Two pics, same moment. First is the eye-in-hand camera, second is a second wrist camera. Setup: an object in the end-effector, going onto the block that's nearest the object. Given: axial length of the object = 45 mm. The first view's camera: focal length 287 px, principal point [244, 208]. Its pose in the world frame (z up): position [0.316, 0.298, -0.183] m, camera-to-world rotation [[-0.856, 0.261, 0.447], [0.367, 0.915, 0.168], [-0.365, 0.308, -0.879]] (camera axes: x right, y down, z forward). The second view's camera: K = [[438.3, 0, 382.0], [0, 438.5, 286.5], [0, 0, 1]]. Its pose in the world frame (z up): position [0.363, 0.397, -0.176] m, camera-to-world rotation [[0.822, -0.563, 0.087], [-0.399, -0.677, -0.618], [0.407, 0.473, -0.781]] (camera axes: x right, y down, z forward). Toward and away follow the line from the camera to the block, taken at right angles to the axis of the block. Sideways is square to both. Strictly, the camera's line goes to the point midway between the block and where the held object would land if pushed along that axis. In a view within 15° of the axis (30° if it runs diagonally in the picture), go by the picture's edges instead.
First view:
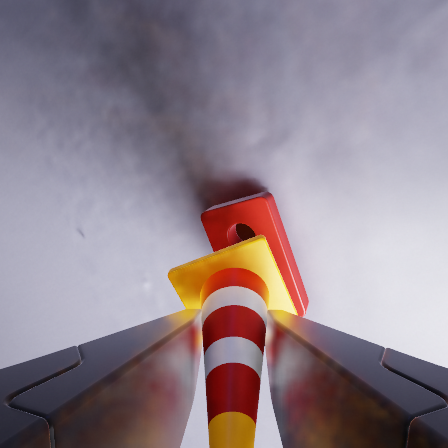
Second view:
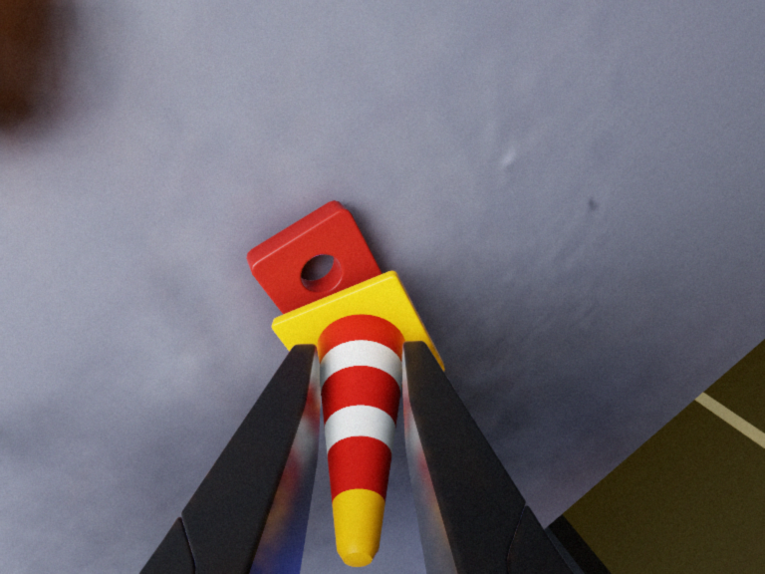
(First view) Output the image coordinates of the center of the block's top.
[252, 265]
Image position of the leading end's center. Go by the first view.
[235, 292]
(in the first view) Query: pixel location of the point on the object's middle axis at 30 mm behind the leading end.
[232, 390]
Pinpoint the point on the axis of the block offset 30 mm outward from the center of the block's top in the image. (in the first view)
[209, 325]
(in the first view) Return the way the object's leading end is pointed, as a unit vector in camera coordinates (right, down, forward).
[-0.02, -0.32, 0.95]
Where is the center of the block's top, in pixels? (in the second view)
[340, 303]
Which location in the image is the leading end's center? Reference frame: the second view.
[361, 342]
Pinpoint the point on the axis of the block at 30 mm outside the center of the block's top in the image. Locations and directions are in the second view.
[392, 382]
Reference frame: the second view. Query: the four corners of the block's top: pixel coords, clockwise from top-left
[245, 269], [346, 206], [412, 329], [335, 382]
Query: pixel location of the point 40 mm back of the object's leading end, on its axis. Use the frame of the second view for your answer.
[358, 527]
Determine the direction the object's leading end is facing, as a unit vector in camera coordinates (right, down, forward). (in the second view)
[-0.03, -0.54, 0.84]
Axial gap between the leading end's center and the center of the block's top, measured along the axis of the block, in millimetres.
16.0 mm
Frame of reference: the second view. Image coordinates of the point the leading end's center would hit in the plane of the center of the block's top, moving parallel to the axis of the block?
[337, 305]
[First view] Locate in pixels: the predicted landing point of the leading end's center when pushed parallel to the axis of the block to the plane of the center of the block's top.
[254, 265]
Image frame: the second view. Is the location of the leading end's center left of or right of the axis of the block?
left
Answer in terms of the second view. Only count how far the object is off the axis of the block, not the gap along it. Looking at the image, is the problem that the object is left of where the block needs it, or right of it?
It's left of it.
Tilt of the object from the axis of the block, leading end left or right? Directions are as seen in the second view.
right
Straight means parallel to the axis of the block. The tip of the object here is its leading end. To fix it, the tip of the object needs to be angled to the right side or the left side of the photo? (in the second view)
It needs to be angled to the left side.
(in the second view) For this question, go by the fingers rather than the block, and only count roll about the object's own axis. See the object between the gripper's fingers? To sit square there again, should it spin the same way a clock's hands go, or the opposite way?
It should spin the same way as a clock's hands, by 23.9°.
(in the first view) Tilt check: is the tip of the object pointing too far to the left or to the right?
left
